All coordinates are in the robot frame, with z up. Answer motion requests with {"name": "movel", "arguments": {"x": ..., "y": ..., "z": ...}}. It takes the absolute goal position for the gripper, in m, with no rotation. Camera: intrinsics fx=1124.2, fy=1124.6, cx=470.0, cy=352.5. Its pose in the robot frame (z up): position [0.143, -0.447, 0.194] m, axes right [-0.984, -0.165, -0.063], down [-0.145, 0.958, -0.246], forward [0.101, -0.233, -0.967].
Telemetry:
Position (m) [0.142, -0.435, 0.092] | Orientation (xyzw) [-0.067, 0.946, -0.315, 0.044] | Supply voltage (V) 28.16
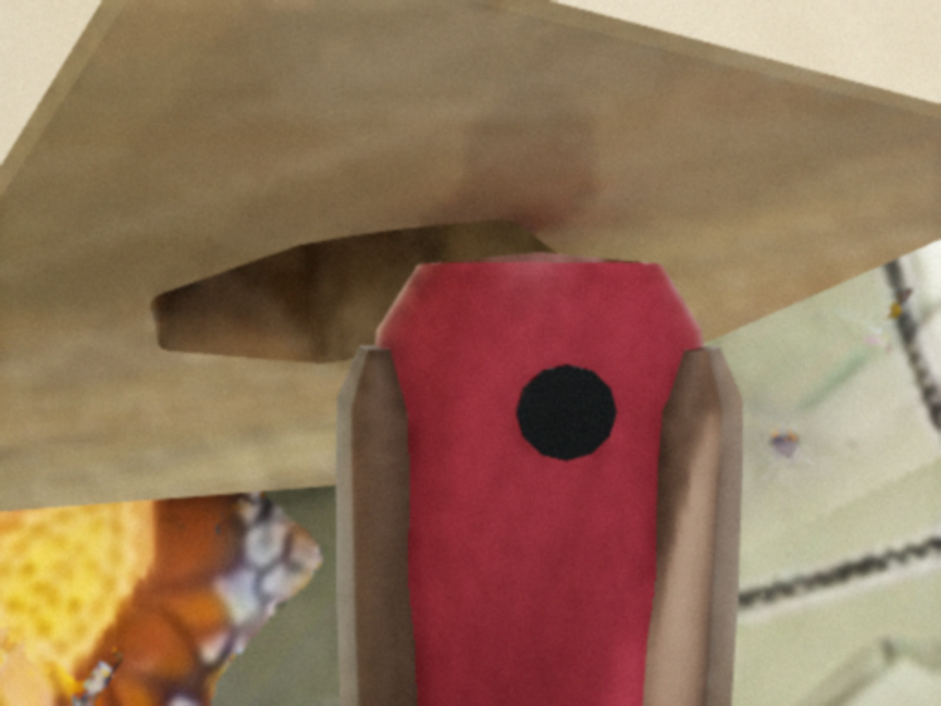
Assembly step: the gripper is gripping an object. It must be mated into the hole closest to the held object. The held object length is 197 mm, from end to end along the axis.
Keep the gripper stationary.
{"name": "movel", "arguments": {"x": 0.142, "y": -0.435, "z": 0.092}}
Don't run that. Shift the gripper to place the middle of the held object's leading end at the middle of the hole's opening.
{"name": "movel", "arguments": {"x": 0.158, "y": -0.433, "z": 0.078}}
